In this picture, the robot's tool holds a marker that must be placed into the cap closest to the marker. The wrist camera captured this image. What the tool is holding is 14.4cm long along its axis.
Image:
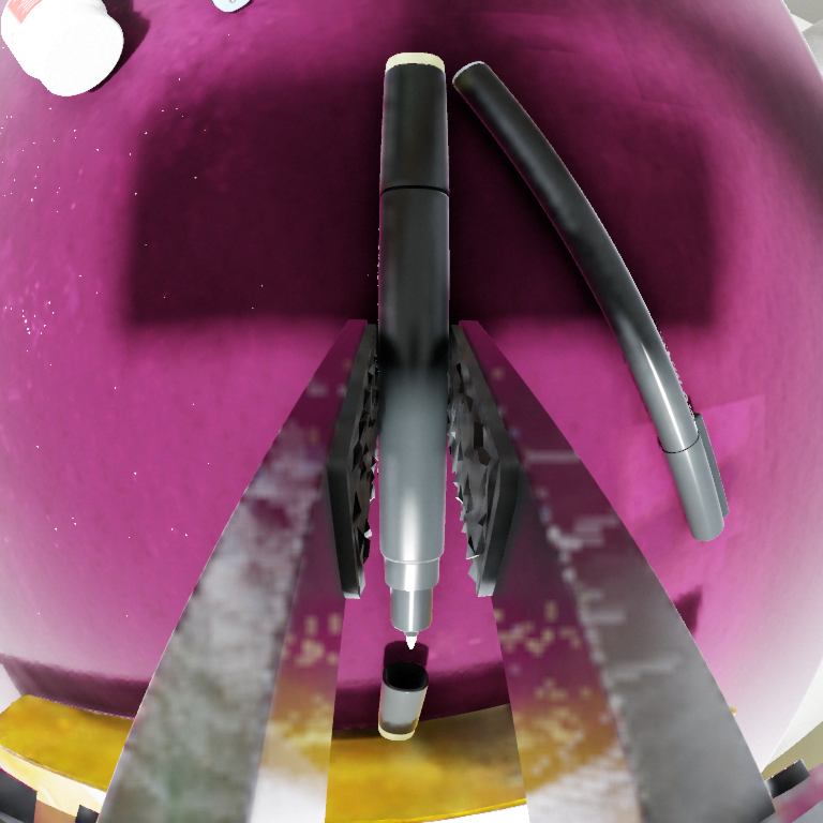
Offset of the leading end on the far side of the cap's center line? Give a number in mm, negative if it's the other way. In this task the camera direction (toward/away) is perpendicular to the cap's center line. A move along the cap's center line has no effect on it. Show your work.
Leading end at [411, 647], cap at [405, 675]
Gap along the axis ≈ 17.4 mm
Pushed straight in, it lands at [403, 690]
Its miss has a component of 16.0 px towards the camera
Scale that way ≈ 2.36 px/mm
Offset = 16.0 / 2.36 = 6.8 mm
So: -6.8

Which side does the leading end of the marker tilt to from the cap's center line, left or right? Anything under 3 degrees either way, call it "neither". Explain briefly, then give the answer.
Leading end at [411, 647]
50 mm back along its center line: [412, 462]
If it were straight, that would be at [440, 465]
The difference has a component of 28.1 px left
At about 4.69 px/mm, that's 28.1 / 4.69 = 6.0 mm
Its back end leans asin(6.0 / 50) = 7° that way, so its leading end points right
So: right

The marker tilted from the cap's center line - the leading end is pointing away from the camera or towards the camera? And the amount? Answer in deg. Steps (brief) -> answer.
Leading end at [411, 647]
50 mm back along its center line: [412, 462]
If it were straight, that would be at [440, 465]
The difference has a component of 0.9 px away from the camera
At about 1.29 px/mm, that's 0.9 / 1.29 = 0.7 mm
Its back end leans asin(0.7 / 50) = 1° that way, so its leading end points towards the camera
So: 1 degree towards

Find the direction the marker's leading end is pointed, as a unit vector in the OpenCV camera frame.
[-0.01, 0.99, 0.13]
